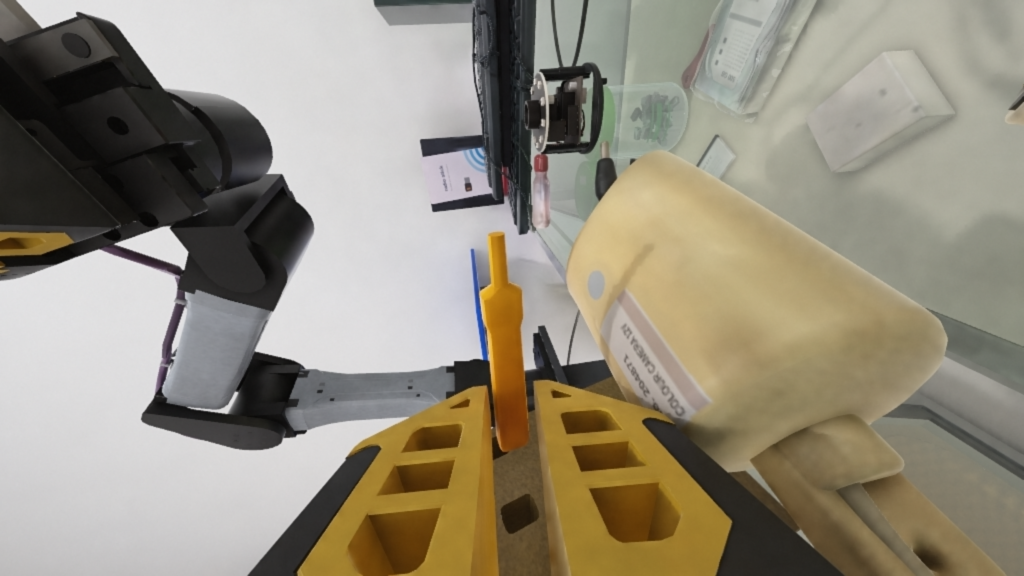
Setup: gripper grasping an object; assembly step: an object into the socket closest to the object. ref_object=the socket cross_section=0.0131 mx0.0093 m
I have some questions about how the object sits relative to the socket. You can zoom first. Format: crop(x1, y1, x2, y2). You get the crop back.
crop(410, 330, 650, 570)
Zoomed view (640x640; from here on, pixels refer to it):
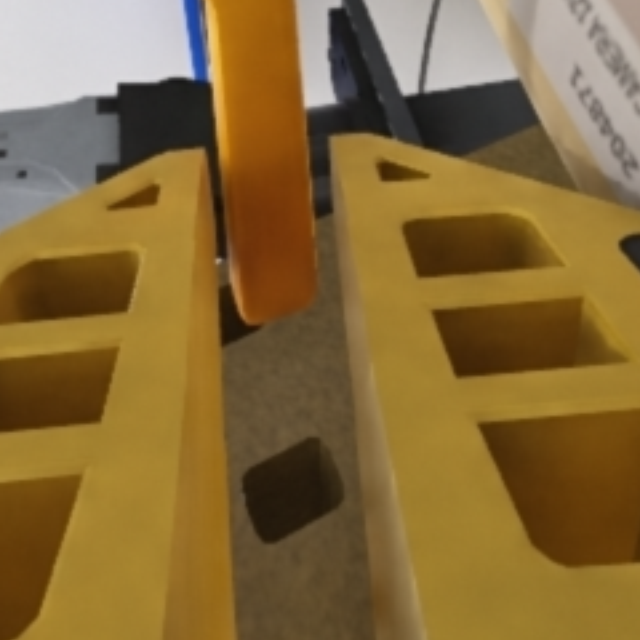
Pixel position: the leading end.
(275, 298)
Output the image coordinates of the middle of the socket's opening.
(292, 487)
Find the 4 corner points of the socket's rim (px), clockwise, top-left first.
(234, 476), (320, 431), (352, 500), (261, 551)
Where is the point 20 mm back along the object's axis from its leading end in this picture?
(265, 182)
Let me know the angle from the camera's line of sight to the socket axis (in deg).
21
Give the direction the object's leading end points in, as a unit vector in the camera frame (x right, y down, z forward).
[0.06, 0.86, 0.50]
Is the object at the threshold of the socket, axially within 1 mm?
No
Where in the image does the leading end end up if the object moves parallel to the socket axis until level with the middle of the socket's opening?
(287, 436)
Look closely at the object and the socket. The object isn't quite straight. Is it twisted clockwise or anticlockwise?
clockwise
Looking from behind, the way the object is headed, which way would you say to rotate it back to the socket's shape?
Counterclockwise.
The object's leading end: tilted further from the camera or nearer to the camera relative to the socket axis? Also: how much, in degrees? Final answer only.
3 degrees nearer
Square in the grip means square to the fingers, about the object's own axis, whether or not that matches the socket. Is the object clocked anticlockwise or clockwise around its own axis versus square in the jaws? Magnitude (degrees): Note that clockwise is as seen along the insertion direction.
14 degrees anticlockwise
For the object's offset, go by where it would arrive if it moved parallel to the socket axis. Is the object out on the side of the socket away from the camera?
Yes
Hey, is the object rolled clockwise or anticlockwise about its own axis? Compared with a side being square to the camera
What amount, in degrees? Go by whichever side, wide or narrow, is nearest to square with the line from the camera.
13 degrees anticlockwise
